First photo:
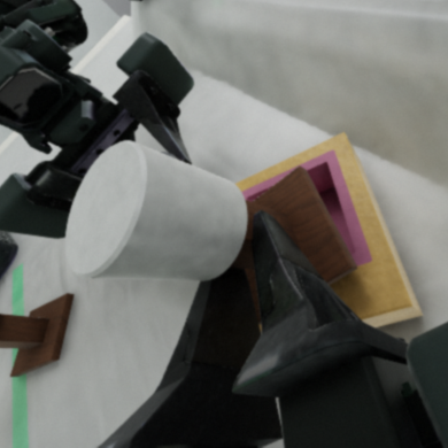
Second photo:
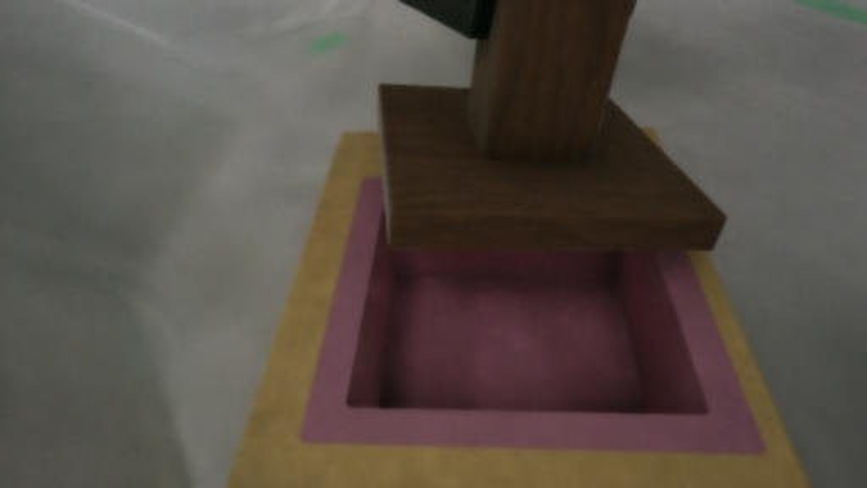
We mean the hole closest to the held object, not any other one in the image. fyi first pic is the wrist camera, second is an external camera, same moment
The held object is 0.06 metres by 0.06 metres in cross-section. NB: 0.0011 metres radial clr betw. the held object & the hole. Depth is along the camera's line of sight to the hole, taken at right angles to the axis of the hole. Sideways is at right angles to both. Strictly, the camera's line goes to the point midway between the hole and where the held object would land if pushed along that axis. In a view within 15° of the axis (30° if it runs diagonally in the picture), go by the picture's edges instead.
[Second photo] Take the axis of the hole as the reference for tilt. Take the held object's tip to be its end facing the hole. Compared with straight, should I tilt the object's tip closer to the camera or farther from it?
Farther from the camera.

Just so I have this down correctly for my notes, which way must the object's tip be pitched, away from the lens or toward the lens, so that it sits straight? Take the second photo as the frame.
Away

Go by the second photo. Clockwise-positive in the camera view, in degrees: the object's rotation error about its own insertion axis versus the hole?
-9.4°

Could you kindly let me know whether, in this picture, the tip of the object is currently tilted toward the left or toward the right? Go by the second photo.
The tip is tilted toward the left.

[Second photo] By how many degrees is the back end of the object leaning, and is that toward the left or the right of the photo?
6.7°, toward the right.

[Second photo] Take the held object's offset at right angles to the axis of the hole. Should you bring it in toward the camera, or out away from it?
In toward the camera
